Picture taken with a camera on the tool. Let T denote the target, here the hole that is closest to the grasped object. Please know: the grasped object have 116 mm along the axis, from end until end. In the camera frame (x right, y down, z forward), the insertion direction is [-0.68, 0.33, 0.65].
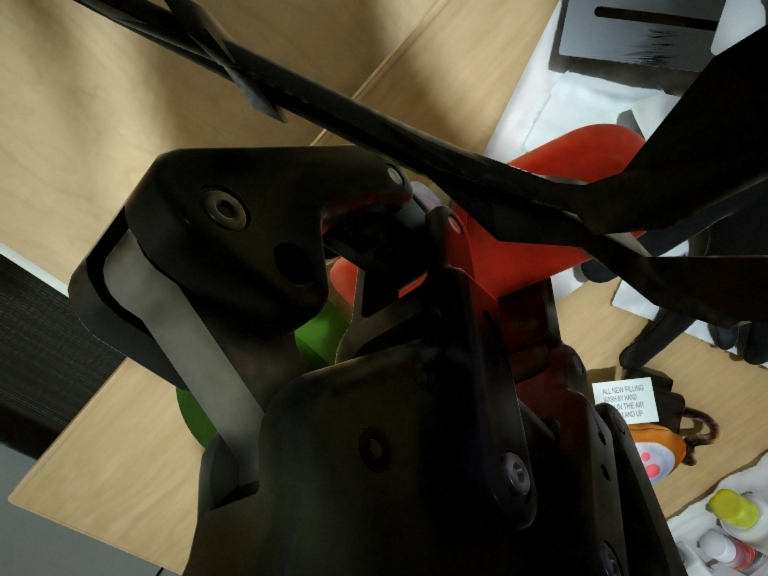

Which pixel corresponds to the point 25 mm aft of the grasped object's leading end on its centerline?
(406, 279)
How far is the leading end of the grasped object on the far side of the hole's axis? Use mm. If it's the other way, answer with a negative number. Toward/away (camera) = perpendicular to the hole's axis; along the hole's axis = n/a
27.4
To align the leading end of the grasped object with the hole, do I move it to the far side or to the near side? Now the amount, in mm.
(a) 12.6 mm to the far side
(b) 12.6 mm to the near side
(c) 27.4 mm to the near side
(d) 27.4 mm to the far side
c
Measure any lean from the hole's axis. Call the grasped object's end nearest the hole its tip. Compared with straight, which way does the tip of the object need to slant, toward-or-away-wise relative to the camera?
Toward the camera
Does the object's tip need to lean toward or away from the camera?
It needs to lean toward the camera.
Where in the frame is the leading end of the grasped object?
(366, 297)
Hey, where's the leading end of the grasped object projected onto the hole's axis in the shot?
(336, 349)
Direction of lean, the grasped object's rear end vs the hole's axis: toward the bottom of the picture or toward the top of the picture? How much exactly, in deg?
1° down
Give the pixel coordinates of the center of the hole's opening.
(296, 365)
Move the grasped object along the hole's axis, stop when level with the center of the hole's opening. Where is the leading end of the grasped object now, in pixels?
(328, 316)
